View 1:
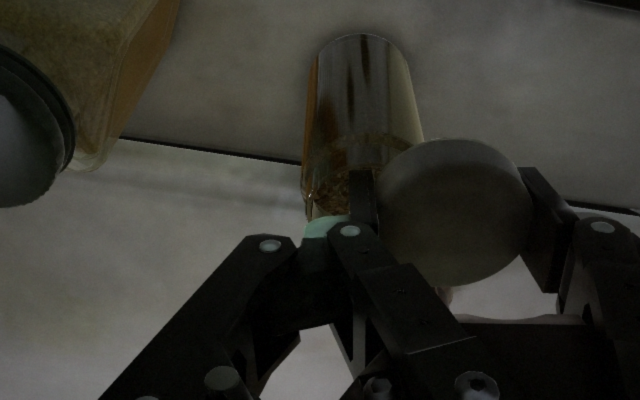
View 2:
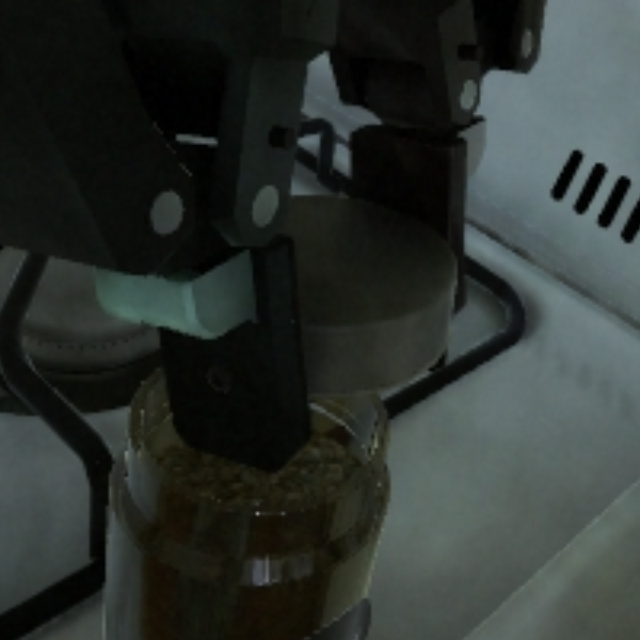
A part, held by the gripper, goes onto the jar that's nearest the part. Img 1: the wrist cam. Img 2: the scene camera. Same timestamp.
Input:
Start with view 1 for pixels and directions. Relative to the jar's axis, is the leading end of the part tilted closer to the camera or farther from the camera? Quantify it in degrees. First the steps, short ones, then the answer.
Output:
Leading end at [444, 202]
10 mm back along its center line: [450, 223]
If it were straight, that would be at [449, 226]
The difference has a component of 2.5 px closer to the camera
At about 2.51 px/mm, that's 2.5 / 2.51 = 1.0 mm
Its back end leans asin(1.0 / 10) = 6° that way, so its leading end points farther from the camera
So: Farther, 6°
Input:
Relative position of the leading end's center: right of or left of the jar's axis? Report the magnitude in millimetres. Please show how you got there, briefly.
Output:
Leading end at [444, 202], jar at [367, 212]
Gap along the axis ≈ 2.9 mm
Pushed straight on, it lands at [442, 196]
Its miss has a component of 76.9 px right
Scale that way ≈ 3.29 px/mm
Offset = 76.9 / 3.29 = 23.4 mm
So: Right, 23.4 mm
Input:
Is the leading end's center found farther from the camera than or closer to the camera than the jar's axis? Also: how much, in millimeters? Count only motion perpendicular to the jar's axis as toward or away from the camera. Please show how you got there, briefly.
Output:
View 1: leading end at [444, 202], jar at [367, 212]
View 2: leading end at [321, 319], jar at [264, 416]
Let g be the gap along the axis, d the offset away from view 1's camera, and s the offset to the right in view 1
s ≈ 23.4 mm
In view 1 it looks -1.4 mm out along the axis: 0.68 g + 0.73 d - 0.08 s = -1.4
In view 2 it looks 17.3 mm out along the axis: 0.74 g - 0.27 d + 0.62 s = 17.3
Solving: g = 3.0 mm, d = -2.1 mm
So: Closer, 2.1 mm
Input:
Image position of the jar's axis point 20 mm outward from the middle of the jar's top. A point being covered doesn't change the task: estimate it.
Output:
[370, 260]
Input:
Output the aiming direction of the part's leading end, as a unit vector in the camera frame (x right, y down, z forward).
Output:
[0.02, -0.58, 0.82]
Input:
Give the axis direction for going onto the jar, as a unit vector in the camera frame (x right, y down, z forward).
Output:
[0.02, -0.66, 0.75]
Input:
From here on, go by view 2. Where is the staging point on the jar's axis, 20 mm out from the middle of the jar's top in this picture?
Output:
[279, 313]
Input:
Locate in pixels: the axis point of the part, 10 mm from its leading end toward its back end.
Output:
[324, 270]
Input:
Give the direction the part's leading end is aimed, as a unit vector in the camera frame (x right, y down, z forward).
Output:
[-0.15, 0.88, 0.46]
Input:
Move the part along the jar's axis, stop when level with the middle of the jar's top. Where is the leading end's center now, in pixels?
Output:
[319, 333]
